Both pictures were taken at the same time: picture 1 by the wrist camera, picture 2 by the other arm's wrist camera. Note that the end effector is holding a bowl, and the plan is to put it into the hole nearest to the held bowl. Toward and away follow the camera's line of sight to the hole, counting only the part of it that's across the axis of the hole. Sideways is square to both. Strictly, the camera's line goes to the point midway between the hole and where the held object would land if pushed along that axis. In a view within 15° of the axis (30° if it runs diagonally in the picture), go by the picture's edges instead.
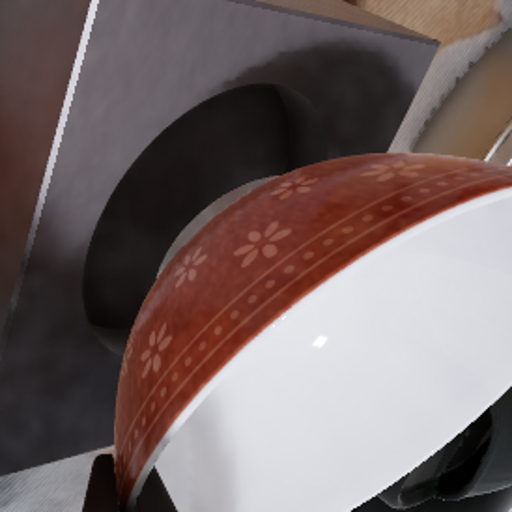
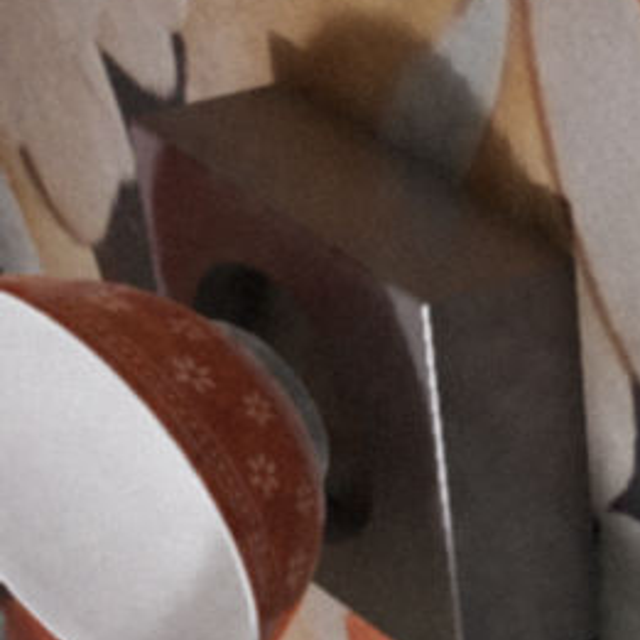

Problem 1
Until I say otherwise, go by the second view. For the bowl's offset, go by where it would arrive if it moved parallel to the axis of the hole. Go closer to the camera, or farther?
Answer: Farther.
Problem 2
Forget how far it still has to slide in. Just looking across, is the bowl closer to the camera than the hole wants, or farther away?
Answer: closer
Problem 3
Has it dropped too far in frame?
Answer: No
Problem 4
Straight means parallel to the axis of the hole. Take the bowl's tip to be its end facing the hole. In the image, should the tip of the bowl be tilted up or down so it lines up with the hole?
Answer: down
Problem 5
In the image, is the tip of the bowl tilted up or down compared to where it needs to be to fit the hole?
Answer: up
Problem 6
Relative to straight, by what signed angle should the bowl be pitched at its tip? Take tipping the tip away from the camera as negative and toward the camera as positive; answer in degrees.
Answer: +5°
